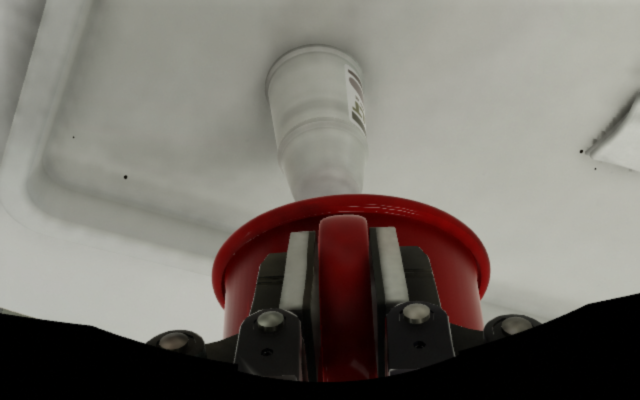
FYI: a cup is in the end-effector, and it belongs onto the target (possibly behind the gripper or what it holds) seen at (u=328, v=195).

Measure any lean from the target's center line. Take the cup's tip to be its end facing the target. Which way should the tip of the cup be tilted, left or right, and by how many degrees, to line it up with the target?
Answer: Left, 4 degrees

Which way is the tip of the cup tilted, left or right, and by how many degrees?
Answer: Right, 4 degrees

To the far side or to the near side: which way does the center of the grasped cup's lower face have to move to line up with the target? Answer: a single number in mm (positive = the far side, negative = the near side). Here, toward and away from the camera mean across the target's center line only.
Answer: 8

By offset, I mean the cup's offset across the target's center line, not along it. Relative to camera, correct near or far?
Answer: Far

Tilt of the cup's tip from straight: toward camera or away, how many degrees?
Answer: Toward, 6°

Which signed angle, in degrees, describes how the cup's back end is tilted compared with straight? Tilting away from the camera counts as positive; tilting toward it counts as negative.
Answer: +6°

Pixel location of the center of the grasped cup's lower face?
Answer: (349,275)

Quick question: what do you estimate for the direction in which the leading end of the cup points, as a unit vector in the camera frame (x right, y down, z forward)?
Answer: [-0.01, -0.78, 0.63]

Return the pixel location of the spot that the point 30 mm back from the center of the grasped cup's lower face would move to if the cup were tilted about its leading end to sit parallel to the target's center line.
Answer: (359,350)

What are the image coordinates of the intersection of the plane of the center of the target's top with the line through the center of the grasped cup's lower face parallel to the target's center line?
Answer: (338,179)
